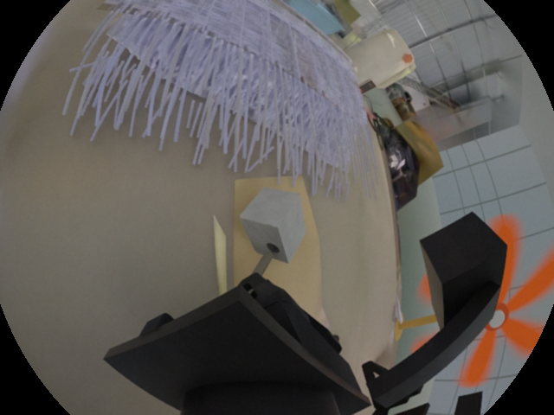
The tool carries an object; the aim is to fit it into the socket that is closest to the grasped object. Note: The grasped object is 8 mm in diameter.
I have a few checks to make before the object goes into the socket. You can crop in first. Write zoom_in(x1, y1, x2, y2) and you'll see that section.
zoom_in(210, 220, 310, 320)
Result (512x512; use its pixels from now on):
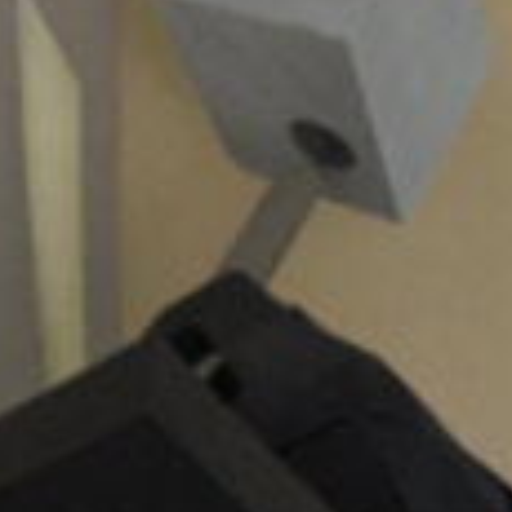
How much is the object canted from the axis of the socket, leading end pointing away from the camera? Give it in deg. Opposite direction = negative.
+5
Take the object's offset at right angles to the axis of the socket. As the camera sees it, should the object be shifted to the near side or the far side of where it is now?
the near side
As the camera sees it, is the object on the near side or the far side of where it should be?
the far side
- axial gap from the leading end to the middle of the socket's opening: 0.0034 m
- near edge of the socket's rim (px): [330, 132]
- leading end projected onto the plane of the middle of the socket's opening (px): [313, 160]
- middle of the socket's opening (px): [322, 145]
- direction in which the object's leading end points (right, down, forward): [0.43, -0.61, 0.66]
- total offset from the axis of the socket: 0.0066 m
